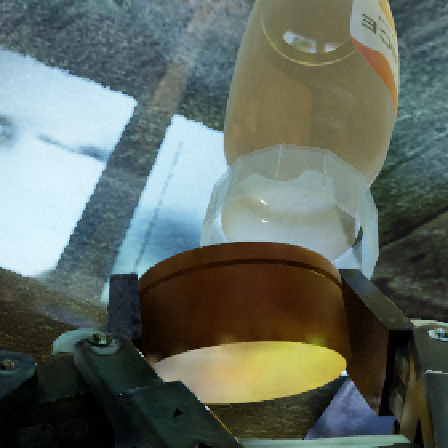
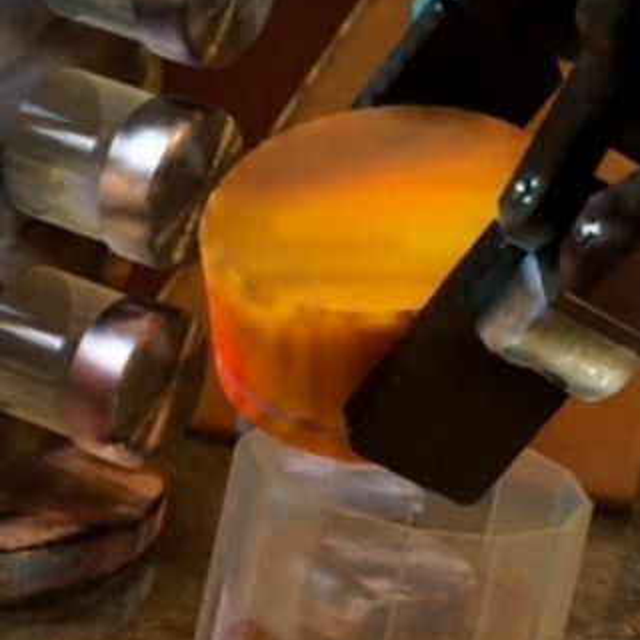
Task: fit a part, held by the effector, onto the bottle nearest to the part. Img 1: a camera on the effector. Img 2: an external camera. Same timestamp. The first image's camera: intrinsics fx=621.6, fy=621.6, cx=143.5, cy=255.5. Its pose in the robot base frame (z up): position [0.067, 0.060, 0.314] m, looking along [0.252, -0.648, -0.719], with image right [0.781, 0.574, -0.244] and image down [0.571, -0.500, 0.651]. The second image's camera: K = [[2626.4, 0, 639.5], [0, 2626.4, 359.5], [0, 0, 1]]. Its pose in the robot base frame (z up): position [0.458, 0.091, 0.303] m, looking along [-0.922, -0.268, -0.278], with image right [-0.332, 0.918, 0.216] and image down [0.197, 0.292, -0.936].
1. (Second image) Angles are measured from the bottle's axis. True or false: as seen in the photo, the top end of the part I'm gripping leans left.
True
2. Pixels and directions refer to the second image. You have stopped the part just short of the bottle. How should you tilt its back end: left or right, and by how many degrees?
Right, 14°
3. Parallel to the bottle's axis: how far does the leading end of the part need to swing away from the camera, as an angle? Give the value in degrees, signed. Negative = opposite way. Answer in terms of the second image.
-20
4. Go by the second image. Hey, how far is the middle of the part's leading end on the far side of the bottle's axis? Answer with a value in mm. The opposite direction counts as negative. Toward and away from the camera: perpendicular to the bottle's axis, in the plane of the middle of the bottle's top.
+11
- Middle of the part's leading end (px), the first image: (233, 289)
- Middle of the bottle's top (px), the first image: (284, 257)
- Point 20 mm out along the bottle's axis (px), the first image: (277, 310)
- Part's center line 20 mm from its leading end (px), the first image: (241, 362)
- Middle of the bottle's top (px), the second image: (420, 469)
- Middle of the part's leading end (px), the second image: (406, 347)
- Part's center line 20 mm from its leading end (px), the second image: (394, 227)
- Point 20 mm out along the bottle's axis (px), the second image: (449, 332)
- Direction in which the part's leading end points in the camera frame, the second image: [0.03, 0.81, 0.59]
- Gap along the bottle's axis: 13 mm
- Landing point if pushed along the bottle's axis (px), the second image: (388, 436)
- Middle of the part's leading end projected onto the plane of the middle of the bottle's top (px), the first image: (240, 256)
